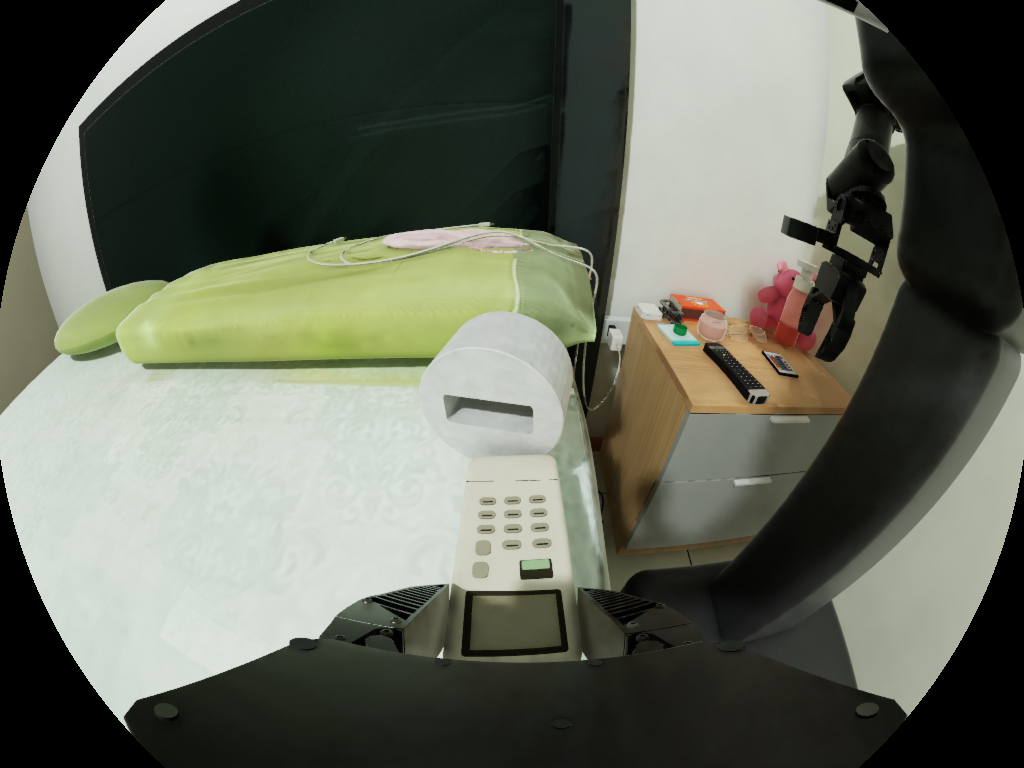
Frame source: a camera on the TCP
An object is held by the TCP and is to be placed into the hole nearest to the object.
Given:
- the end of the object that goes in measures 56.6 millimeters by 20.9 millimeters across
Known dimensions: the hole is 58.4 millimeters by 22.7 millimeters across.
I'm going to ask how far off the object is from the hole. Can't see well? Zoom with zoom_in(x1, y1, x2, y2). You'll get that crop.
zoom_in(330, 300, 730, 700)
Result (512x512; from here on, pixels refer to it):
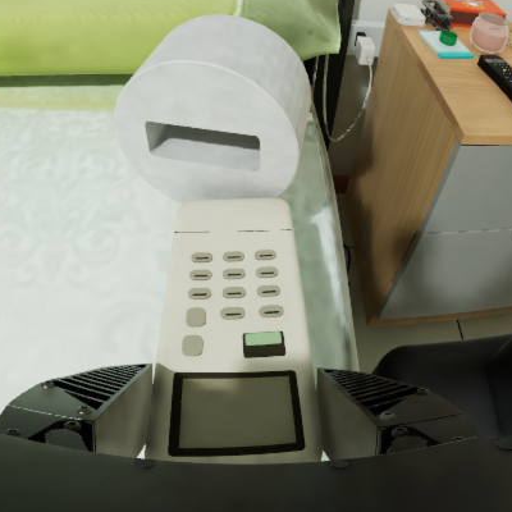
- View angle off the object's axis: 40°
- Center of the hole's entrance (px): [201, 146]
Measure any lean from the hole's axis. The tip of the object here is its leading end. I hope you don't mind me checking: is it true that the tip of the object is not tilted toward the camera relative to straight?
Yes
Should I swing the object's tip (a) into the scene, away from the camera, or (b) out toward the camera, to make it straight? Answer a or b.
b
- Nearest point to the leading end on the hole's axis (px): [196, 156]
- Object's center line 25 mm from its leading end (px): [234, 245]
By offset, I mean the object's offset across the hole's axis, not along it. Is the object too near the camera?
No
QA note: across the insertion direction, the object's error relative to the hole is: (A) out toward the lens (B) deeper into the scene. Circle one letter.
B
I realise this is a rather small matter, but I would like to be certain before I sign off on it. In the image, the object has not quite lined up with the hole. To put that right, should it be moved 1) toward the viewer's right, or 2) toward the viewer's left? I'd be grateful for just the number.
2
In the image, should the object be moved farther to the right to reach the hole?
No
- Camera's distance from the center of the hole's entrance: 22.4 cm
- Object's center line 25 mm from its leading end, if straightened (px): [220, 248]
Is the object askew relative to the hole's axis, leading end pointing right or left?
Left
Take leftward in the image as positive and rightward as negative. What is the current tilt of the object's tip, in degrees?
11°
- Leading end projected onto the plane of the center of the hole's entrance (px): [237, 201]
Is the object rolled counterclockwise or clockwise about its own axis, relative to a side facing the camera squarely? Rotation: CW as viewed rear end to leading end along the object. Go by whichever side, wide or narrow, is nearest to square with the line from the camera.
Counterclockwise
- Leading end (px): [233, 211]
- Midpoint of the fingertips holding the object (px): [234, 398]
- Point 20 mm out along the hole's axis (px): [188, 173]
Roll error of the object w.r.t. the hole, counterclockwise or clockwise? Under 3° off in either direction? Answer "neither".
neither
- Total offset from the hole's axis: 39 mm
